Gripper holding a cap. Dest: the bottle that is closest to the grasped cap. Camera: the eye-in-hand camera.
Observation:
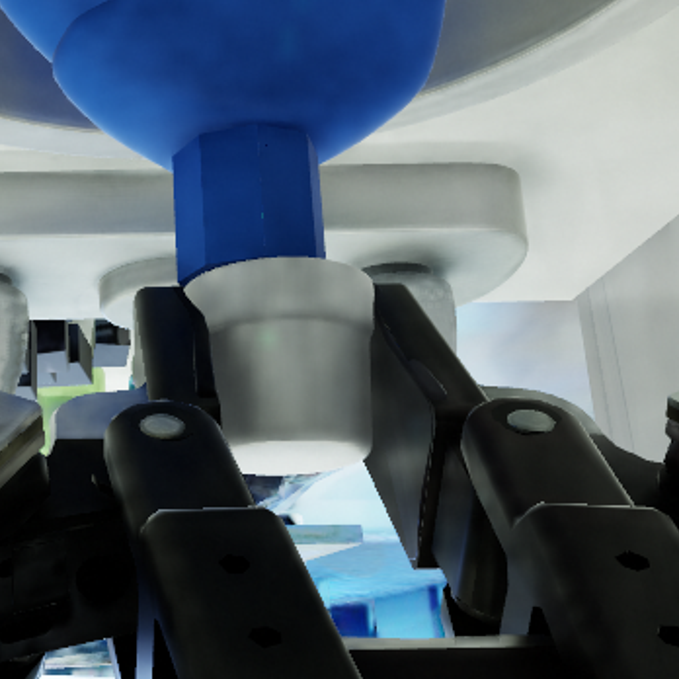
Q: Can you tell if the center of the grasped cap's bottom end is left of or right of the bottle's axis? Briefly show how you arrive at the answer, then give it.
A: Leading end at [275, 291], bottle at [252, 282]
Gap along the axis ≈ 1.4 mm
Pushed straight on, it lands at [274, 281]
Its miss has a component of 22.5 px right
Scale that way ≈ 7.53 px/mm
Offset = 22.5 / 7.53 = 3.0 mm
Answer: right
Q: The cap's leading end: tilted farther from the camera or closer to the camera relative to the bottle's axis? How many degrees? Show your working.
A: If it were straight, the cap would be seen about 71° from end-on
It's seen about 70° from end-on
Its tail end leans 71 - 70 = 1° closer to the camera, so its leading end points farther from the camera
Answer: 1° farther
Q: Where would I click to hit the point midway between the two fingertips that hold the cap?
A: [268, 346]
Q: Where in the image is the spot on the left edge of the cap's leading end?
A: [181, 297]
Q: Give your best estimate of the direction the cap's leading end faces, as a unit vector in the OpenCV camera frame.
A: [0.00, -0.94, 0.34]
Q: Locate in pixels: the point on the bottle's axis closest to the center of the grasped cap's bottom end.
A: [253, 292]
